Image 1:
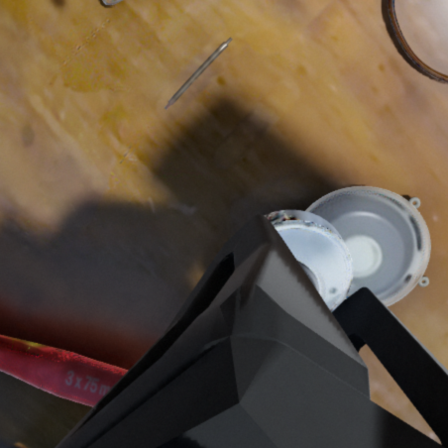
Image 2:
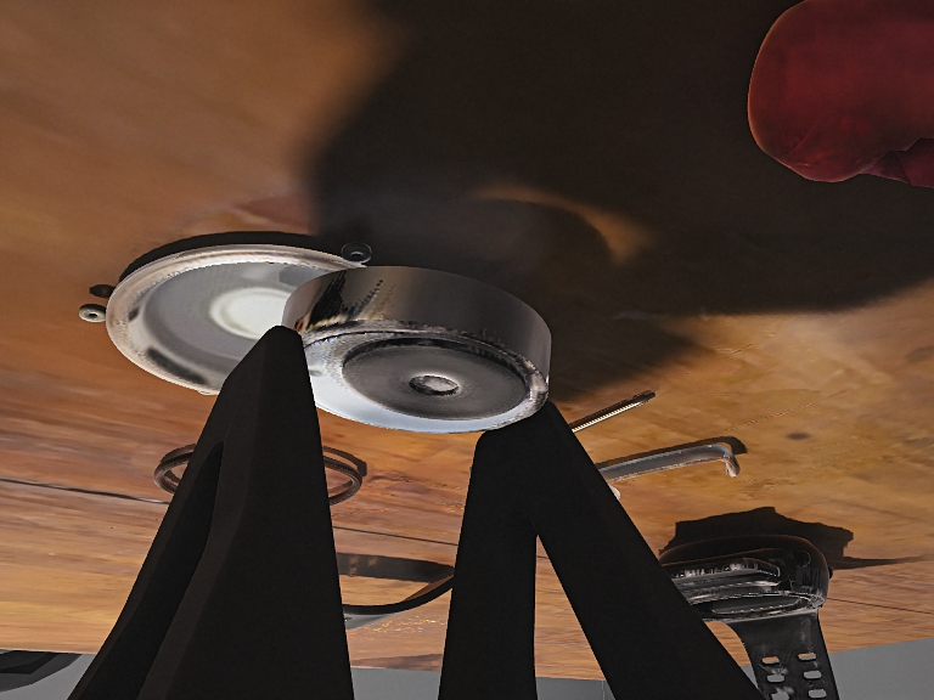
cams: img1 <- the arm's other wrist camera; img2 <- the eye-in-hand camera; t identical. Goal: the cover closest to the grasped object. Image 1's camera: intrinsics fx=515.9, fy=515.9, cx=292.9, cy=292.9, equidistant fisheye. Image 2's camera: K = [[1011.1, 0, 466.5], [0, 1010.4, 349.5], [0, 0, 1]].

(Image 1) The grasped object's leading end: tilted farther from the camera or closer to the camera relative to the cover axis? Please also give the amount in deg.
4° closer
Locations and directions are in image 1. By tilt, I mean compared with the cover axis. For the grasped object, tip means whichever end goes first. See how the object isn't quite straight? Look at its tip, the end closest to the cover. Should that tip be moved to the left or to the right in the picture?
Right
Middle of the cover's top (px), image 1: (358, 259)
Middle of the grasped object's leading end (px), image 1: (287, 266)
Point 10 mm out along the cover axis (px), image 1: (362, 274)
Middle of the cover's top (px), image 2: (266, 323)
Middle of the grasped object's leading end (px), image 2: (417, 333)
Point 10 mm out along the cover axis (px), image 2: (263, 392)
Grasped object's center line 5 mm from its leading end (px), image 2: (413, 368)
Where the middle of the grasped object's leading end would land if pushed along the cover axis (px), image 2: (417, 307)
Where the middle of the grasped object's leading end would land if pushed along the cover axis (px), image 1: (287, 261)
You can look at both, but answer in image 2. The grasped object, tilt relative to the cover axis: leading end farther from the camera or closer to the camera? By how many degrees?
0°
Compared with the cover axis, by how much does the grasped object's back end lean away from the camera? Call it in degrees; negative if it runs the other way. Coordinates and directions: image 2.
0
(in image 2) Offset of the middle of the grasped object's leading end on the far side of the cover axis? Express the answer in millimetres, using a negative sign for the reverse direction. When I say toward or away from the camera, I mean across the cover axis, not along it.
-5.7
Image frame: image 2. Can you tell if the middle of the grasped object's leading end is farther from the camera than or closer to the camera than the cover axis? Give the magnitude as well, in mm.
5.7 mm closer
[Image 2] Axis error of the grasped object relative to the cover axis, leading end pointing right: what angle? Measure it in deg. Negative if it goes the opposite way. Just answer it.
8
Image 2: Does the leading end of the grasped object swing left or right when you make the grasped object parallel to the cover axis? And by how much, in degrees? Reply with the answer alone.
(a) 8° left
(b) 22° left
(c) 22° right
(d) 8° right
a
